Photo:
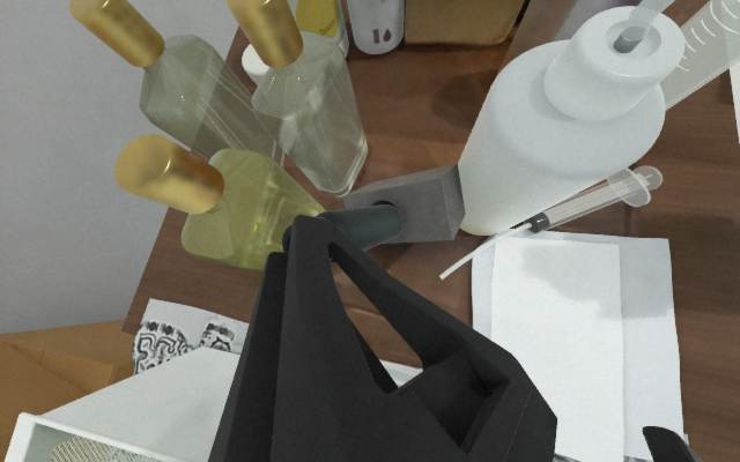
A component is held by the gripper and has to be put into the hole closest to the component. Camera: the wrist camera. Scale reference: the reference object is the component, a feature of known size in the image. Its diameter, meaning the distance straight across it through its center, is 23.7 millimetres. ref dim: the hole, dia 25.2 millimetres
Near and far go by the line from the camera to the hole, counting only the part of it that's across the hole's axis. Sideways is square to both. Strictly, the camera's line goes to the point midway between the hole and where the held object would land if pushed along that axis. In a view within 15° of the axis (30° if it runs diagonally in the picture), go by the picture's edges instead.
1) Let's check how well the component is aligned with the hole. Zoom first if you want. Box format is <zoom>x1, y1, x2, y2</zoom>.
<zoom>300, 150, 430, 280</zoom>
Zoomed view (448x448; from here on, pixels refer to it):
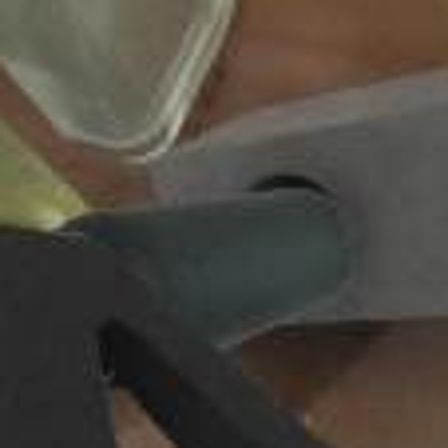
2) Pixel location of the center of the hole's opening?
(290, 235)
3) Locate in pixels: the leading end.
(301, 248)
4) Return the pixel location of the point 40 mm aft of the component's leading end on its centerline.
(191, 278)
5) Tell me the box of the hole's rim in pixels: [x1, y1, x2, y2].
[234, 173, 348, 293]
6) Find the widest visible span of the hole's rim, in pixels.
126 px
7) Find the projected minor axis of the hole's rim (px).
106 px
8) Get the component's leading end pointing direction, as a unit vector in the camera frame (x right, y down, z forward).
[0.49, -0.14, 0.86]
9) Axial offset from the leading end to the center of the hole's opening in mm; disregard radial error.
2.6 mm
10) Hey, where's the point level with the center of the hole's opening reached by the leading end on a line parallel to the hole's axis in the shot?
(307, 244)
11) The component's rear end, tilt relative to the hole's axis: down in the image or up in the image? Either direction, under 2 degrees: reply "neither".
up
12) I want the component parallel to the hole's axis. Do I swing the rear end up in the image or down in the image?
down
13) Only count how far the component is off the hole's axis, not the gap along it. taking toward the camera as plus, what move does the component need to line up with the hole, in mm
-1.8 mm
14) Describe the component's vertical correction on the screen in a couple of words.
Move it up
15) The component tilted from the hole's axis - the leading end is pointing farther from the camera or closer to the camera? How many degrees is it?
farther, 9 degrees
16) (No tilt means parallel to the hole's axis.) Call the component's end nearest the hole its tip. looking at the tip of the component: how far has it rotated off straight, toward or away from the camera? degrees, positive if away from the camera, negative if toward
+9°
